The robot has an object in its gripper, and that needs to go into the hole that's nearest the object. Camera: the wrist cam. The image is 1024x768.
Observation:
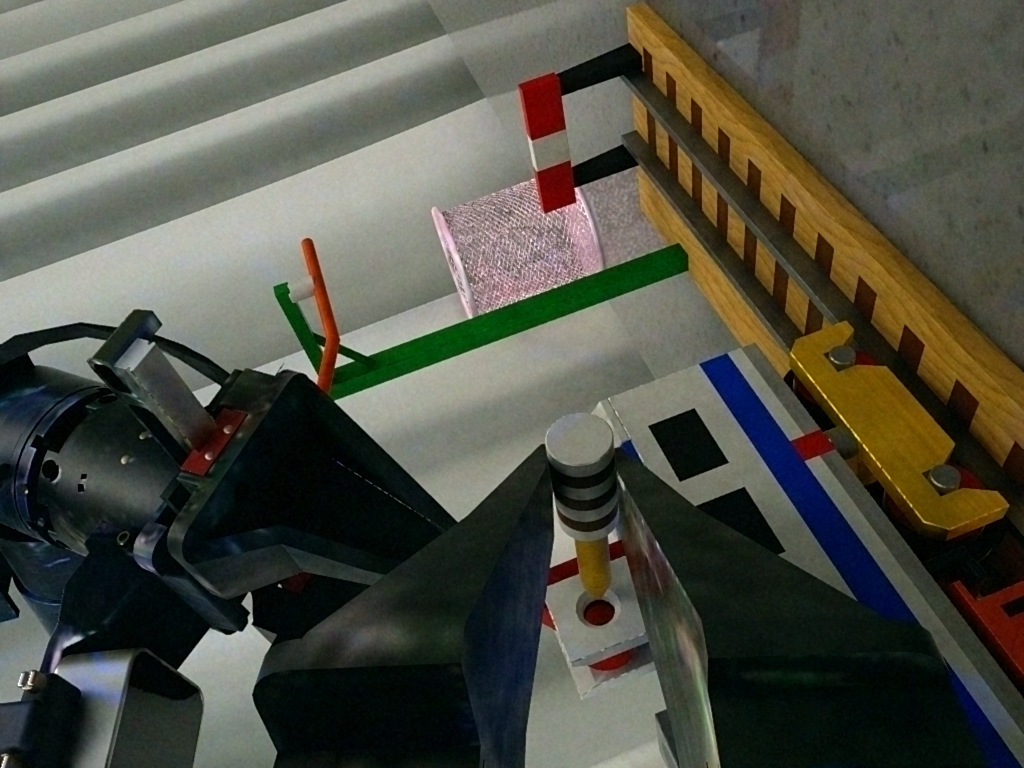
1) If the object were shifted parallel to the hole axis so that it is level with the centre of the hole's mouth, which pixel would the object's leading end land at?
[598, 598]
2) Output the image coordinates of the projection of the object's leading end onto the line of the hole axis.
[597, 603]
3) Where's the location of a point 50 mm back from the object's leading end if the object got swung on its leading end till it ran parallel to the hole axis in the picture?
[580, 488]
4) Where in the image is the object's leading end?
[597, 593]
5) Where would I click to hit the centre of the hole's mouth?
[597, 608]
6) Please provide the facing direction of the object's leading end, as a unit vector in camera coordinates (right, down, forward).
[0.13, 0.68, 0.72]
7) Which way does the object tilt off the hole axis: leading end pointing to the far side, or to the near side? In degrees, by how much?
Near side, 3°
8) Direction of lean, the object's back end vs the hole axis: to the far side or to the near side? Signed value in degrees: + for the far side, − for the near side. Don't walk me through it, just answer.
+3
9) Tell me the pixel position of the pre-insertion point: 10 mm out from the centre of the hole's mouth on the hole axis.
[594, 590]
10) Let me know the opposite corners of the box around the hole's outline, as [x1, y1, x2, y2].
[578, 590, 617, 626]
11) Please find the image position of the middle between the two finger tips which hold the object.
[584, 461]
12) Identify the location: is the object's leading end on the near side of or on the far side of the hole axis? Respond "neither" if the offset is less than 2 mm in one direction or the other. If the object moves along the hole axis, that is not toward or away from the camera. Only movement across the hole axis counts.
Far side
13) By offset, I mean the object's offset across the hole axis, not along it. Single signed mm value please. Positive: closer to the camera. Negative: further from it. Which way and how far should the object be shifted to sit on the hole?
2.6
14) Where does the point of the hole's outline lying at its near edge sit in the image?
[600, 626]
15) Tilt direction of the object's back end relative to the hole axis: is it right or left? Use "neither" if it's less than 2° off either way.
neither
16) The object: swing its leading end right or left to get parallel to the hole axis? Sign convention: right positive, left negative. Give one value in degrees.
+1
